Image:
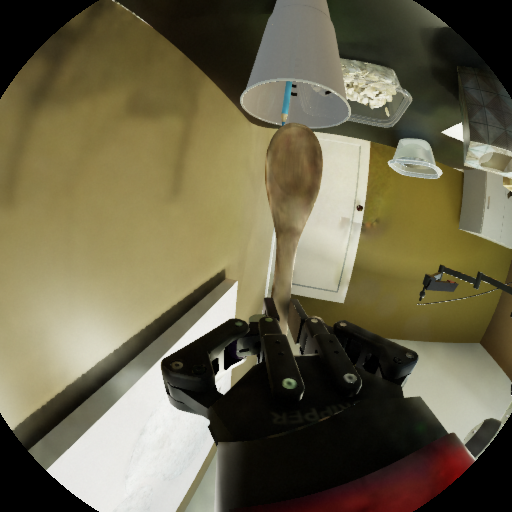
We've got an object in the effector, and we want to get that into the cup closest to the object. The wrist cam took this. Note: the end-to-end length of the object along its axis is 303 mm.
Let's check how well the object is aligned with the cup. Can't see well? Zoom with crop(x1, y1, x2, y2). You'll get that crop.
crop(160, 0, 430, 270)
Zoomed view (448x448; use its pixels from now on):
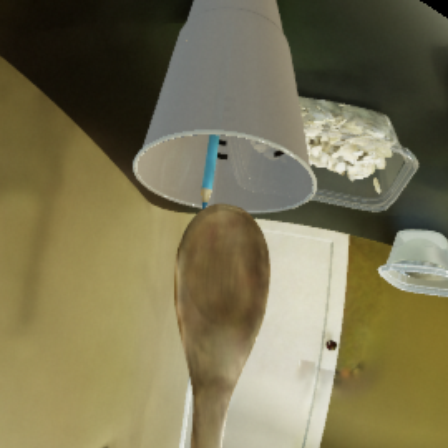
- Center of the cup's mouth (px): [224, 181]
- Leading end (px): [229, 206]
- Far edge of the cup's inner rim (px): [222, 210]
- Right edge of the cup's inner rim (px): [310, 195]
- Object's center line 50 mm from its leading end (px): [223, 300]
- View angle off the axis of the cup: 64 degrees
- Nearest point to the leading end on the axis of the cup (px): [221, 214]
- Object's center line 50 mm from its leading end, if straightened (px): [219, 302]
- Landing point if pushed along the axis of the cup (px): [232, 171]

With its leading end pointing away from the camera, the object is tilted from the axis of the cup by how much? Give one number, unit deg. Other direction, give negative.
7

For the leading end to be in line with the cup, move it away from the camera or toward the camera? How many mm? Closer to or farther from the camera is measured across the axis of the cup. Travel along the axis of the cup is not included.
Away, 13 mm

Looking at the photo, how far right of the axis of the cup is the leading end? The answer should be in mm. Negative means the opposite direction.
3

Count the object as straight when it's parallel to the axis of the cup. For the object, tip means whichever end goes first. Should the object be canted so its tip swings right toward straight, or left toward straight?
Right

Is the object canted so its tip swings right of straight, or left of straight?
Left
